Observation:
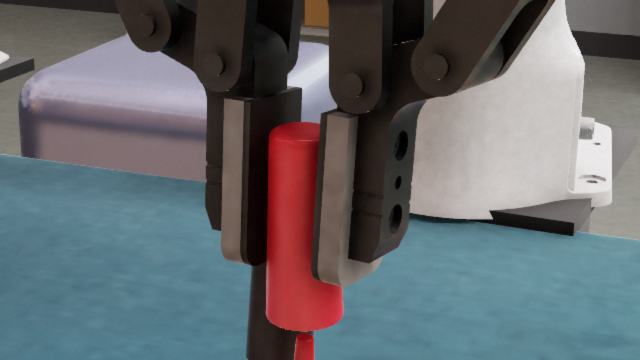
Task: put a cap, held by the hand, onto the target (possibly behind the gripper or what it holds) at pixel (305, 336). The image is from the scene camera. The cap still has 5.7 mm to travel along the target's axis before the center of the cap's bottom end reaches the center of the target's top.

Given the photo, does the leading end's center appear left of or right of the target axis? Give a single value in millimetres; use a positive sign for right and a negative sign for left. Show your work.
Leading end at (304, 313), target at (305, 336)
Gap along the axis ≈ 5.7 mm
Pushed straight on, it lands at (304, 336)
Its miss has a component of 0.4 px left
Scale that way ≈ 4.4 px/mm
Offset = 0.4 / 4.4 = 0.1 mm
=> -0.1

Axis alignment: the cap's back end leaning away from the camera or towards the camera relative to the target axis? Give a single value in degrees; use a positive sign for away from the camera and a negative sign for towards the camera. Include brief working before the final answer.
If it were straight, the cap would be seen about 66° from end-on
It's seen about 63° from end-on
Its back end leans 66 - 63 = 3° towards the camera, so its leading end points away from the camera
=> -3

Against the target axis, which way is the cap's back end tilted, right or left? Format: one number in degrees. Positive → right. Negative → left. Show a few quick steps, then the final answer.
Leading end at (304, 313)
30 mm back along its center line: (302, 190)
If it were straight, that would be at (306, 188)
The difference has a component of 3.0 px left
At about 4.58 px/mm, that's 3.0 / 4.58 = 0.7 mm
Its back end leans asin(0.7 / 30) = 1° that way, so its leading end points right
=> -1

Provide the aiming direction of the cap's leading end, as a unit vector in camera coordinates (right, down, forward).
[0.01, 0.94, 0.35]
